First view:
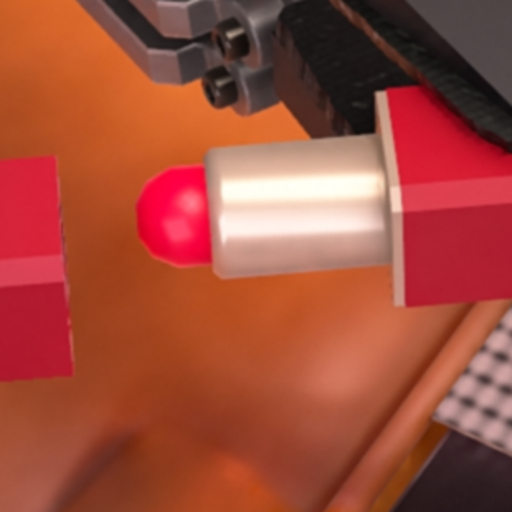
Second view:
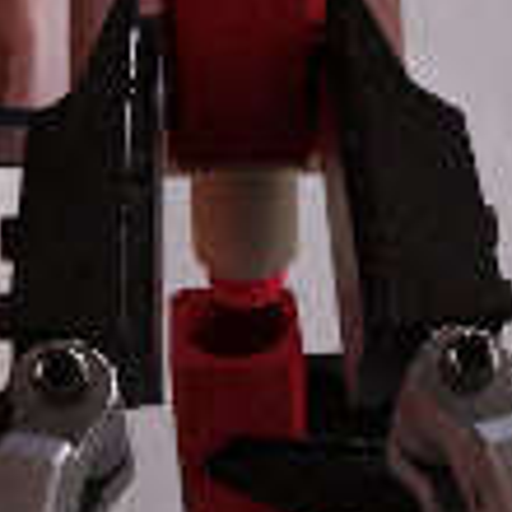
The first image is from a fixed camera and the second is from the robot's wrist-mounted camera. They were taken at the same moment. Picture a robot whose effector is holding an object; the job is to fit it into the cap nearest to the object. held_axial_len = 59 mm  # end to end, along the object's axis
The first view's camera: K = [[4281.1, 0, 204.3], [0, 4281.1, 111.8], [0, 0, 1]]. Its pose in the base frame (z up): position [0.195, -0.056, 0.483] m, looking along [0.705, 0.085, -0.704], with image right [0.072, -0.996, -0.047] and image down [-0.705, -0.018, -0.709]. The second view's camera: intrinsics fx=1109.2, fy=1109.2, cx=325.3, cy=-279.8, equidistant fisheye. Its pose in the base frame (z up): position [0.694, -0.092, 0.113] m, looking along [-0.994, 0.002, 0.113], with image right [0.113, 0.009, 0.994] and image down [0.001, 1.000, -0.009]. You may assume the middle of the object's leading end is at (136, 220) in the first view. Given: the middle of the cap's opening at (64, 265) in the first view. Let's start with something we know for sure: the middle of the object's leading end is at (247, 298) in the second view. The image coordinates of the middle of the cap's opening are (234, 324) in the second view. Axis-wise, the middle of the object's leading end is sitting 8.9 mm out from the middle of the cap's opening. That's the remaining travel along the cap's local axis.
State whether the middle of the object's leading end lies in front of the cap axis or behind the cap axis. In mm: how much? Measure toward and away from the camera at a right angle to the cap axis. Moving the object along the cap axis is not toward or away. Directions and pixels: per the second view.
4.3 mm in front
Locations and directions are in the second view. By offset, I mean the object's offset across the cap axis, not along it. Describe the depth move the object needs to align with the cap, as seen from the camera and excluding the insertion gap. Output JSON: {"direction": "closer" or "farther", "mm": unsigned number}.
{"direction": "farther", "mm": 4.3}
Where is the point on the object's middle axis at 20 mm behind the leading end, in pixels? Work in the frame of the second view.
(244, 190)
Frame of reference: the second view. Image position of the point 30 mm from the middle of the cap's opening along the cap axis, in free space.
(228, 168)
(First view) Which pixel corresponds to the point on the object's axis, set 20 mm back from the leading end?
(304, 205)
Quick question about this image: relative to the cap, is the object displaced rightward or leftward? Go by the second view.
It's displaced rightward.
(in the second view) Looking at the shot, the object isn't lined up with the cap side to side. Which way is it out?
Right
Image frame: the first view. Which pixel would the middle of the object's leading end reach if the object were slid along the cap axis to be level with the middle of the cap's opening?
(62, 226)
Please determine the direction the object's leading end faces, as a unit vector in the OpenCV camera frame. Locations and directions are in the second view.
[-0.01, 0.99, 0.14]
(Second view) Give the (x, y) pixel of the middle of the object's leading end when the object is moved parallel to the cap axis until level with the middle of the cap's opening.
(248, 341)
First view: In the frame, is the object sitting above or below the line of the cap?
Above
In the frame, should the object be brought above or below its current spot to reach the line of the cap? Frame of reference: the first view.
Below
